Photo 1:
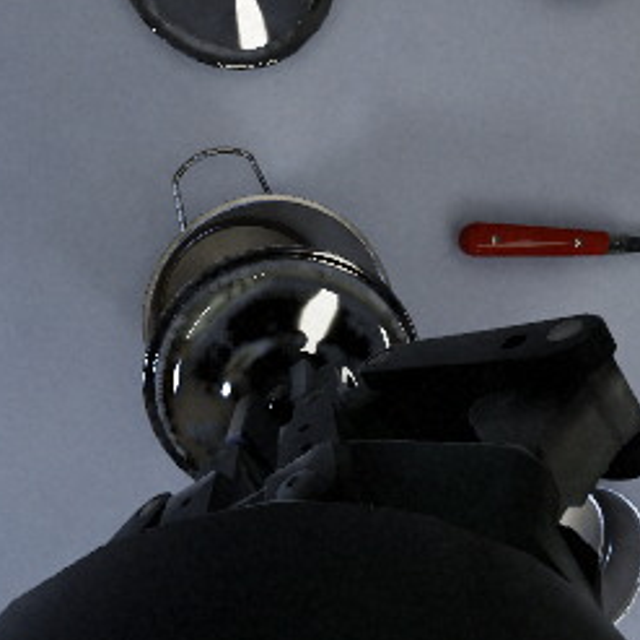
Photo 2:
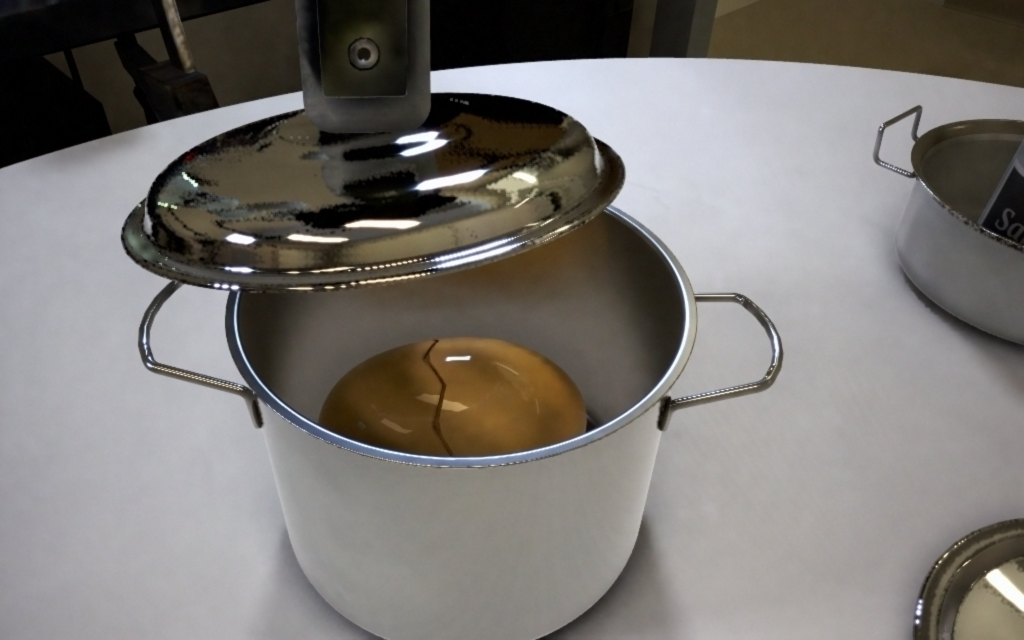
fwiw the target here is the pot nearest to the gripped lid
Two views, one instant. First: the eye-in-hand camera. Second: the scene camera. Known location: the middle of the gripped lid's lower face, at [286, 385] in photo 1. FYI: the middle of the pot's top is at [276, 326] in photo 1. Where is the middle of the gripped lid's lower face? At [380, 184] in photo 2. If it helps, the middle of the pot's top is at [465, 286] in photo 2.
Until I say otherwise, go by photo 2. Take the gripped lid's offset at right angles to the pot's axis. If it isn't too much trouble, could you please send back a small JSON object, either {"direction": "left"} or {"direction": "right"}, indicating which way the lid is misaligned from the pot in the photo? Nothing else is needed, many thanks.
{"direction": "left"}
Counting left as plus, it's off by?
16 mm
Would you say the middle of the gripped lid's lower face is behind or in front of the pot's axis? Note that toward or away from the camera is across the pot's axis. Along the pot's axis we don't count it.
Behind
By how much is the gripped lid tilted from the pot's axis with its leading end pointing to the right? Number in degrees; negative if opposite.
5
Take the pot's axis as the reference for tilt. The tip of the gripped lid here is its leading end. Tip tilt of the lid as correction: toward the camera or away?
As correction, the tip should be tilted 13° away from the camera.
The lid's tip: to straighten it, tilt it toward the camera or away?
Away, by 13°.
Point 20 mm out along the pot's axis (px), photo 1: [287, 332]
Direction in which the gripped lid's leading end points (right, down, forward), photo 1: [-0.12, -0.32, 0.94]
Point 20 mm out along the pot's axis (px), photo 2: [464, 203]
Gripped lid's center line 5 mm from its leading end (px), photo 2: [376, 159]
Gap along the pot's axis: 19 mm
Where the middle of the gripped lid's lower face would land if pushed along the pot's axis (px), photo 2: [387, 263]
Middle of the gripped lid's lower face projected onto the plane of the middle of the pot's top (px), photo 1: [276, 375]
